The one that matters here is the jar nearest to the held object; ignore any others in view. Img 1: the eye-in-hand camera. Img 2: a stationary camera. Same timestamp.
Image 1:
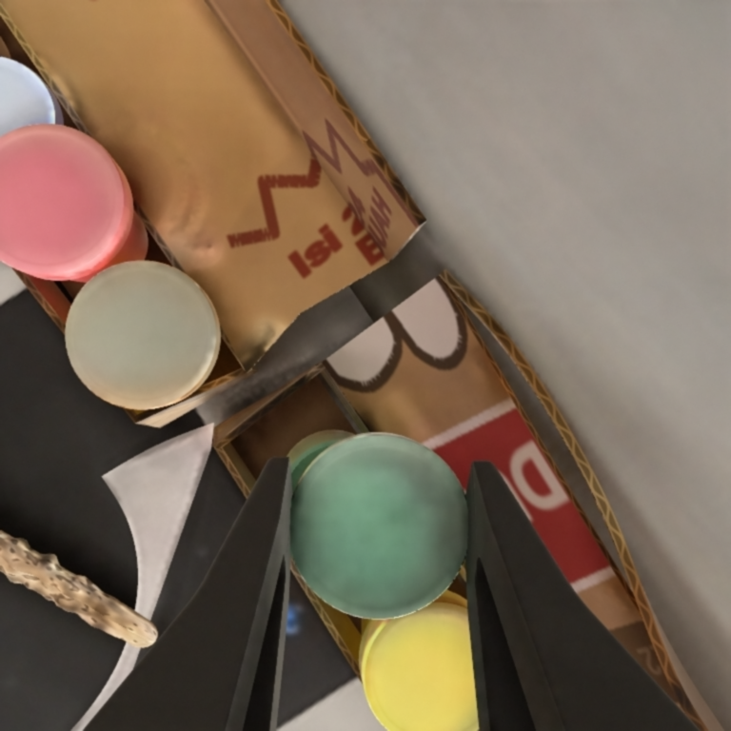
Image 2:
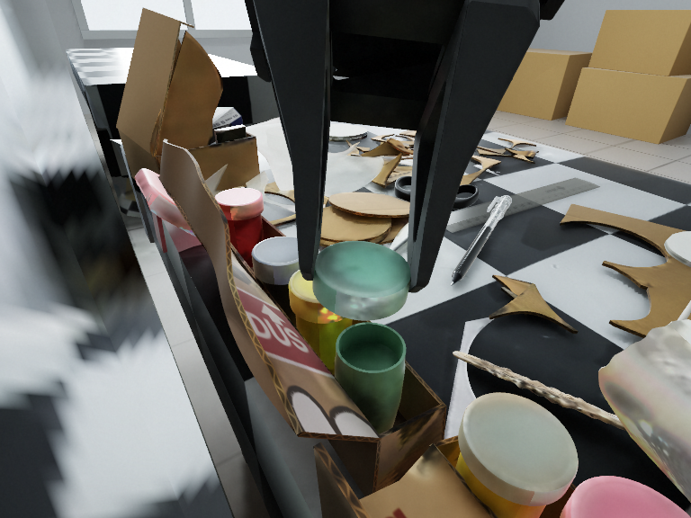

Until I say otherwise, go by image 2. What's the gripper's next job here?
Swing the held object's tail end 4.4° to the left, pivoting on its leading end. Move the held object 5 mm to the right. Then slide it straight on.
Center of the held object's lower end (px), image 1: (377, 518)
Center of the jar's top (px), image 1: (339, 500)
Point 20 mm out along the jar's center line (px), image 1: (347, 517)
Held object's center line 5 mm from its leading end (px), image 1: (378, 523)
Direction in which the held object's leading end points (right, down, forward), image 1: [-0.03, 0.05, 1.00]
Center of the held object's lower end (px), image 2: (359, 288)
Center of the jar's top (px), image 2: (370, 345)
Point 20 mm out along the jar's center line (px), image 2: (373, 301)
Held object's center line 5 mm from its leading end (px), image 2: (361, 275)
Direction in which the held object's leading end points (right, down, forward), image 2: [-0.09, 0.82, 0.56]
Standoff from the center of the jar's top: 26 mm
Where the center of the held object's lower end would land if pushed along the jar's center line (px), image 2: (357, 346)
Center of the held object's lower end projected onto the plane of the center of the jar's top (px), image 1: (362, 496)
